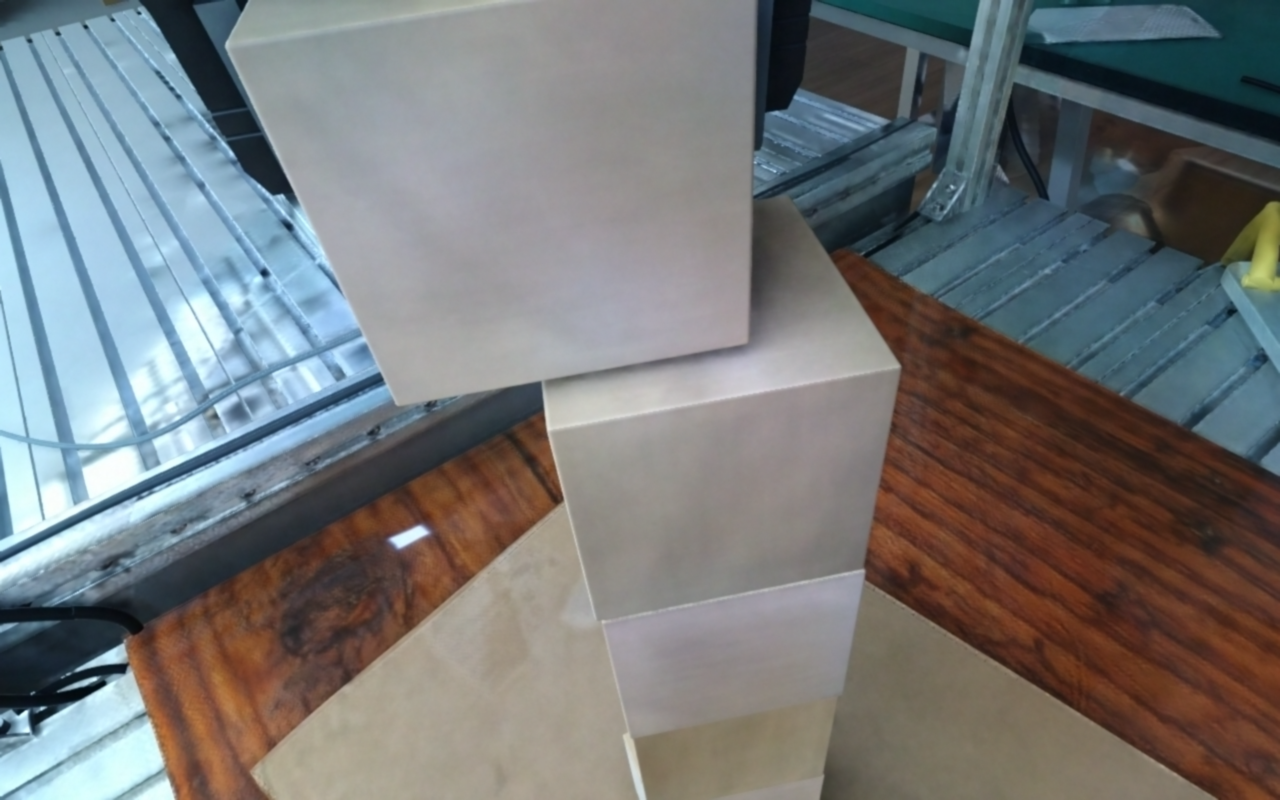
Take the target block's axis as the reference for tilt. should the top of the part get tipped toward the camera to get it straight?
no
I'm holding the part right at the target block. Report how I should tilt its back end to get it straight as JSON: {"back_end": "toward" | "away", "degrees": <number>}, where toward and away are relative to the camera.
{"back_end": "away", "degrees": 4}
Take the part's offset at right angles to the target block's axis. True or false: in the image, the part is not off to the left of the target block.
False
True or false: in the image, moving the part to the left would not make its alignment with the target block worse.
False
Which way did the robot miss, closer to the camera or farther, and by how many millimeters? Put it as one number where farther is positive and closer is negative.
+7.0 mm
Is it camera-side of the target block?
No.
